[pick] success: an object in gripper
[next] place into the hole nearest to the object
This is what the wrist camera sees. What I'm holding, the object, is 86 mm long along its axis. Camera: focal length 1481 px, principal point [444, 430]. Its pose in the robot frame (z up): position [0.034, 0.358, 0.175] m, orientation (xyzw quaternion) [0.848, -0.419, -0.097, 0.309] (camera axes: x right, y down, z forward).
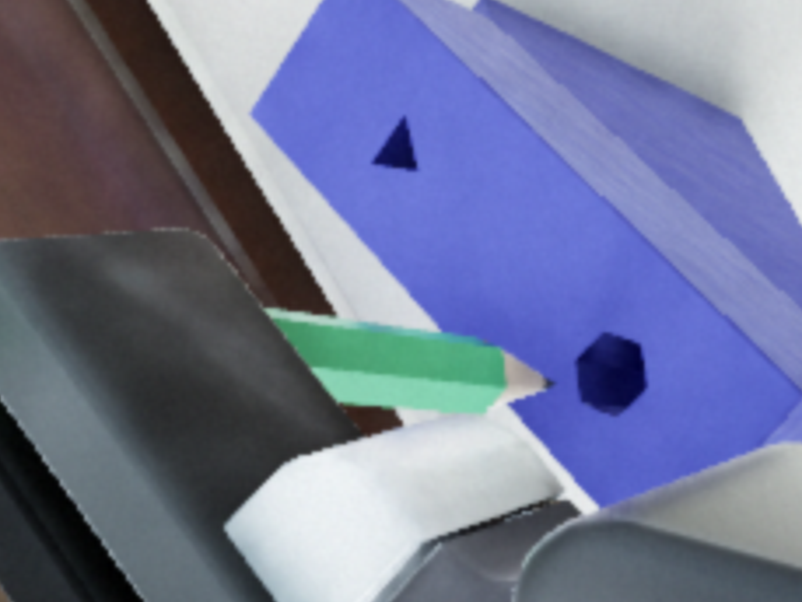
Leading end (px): [554, 384]
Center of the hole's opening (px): [610, 374]
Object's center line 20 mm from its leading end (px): [415, 369]
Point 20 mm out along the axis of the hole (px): [501, 357]
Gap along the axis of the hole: 1 mm
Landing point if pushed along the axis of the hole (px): [560, 385]
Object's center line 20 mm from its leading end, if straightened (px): [439, 369]

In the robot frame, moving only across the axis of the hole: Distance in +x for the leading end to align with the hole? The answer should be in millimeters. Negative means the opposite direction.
5

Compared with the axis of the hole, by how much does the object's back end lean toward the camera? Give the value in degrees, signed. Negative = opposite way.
-8

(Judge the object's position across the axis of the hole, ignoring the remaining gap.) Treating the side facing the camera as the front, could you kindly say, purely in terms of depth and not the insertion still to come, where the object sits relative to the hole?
Behind it

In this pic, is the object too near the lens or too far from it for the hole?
Too far

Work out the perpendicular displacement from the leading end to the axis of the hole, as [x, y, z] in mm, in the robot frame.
[5.1, -1.7, 2.5]

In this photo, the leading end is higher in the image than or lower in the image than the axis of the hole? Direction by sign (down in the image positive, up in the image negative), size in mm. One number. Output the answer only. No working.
2

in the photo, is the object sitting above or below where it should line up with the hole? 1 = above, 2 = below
2
